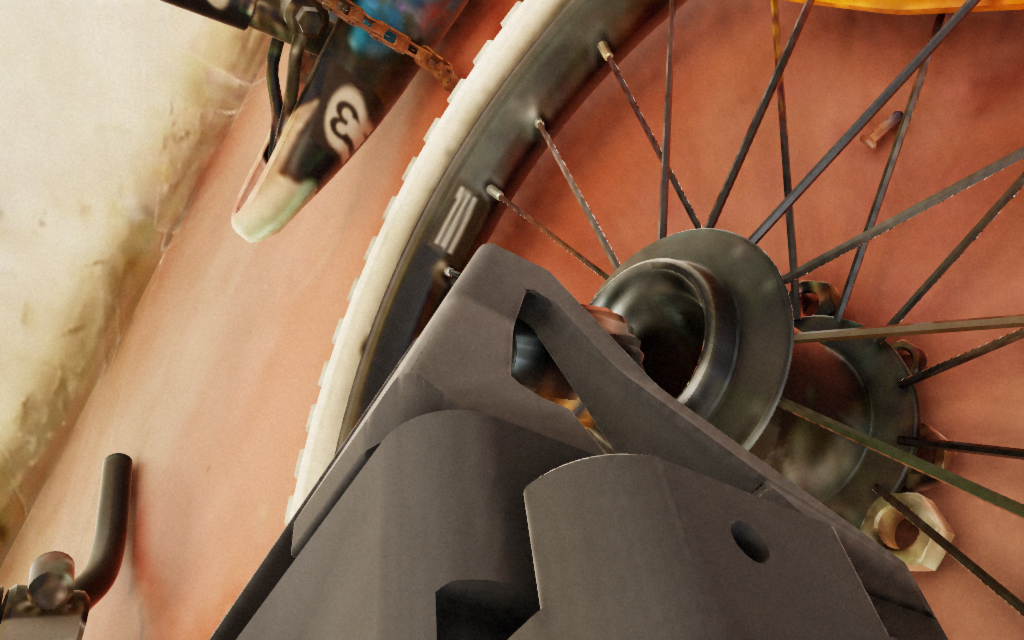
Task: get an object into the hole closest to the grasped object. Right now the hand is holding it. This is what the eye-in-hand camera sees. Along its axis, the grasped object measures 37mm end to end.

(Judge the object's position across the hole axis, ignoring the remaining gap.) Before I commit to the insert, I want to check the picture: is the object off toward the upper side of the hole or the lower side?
It's off toward the lower side in the picture.
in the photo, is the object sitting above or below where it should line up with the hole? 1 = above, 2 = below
2
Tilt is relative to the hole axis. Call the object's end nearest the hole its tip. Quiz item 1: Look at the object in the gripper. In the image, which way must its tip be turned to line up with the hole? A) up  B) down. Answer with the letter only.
B
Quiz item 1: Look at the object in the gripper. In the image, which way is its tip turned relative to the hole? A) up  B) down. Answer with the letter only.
A
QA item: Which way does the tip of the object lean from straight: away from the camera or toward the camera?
The tip leans 7° away from the camera.
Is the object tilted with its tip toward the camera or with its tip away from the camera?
It's tilted 7° with its tip away from the camera.
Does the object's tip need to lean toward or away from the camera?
It needs to lean toward the camera.
